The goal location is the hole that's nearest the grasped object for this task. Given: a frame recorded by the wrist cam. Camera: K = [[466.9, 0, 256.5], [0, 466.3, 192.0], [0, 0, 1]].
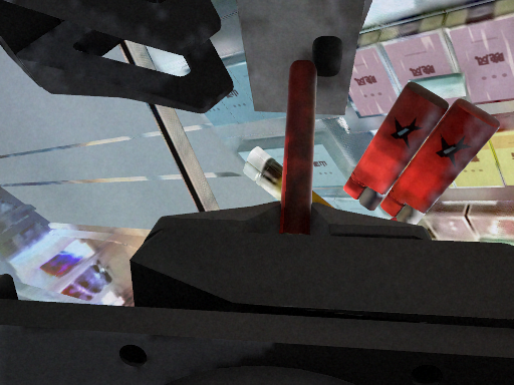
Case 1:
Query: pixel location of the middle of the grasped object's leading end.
[303, 76]

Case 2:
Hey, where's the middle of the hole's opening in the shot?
[326, 57]

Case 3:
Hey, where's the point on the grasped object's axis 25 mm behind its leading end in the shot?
[300, 135]

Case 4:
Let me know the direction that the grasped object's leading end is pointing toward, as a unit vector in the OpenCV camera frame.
[0.08, -0.94, 0.34]

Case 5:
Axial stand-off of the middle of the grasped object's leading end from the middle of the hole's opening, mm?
4.4 mm

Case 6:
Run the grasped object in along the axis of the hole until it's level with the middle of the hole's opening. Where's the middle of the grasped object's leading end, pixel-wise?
[304, 66]

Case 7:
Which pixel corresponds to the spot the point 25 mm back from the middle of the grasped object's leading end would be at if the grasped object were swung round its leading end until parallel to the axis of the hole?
[298, 135]

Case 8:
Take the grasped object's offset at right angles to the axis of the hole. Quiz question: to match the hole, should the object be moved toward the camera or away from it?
Toward it

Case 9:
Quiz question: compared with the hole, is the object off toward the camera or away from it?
Away from it

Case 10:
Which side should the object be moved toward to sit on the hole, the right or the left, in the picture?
right

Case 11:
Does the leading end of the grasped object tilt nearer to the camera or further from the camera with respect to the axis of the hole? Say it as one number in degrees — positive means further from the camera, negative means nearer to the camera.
-1

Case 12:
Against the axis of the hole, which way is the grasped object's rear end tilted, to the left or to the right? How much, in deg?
1° right
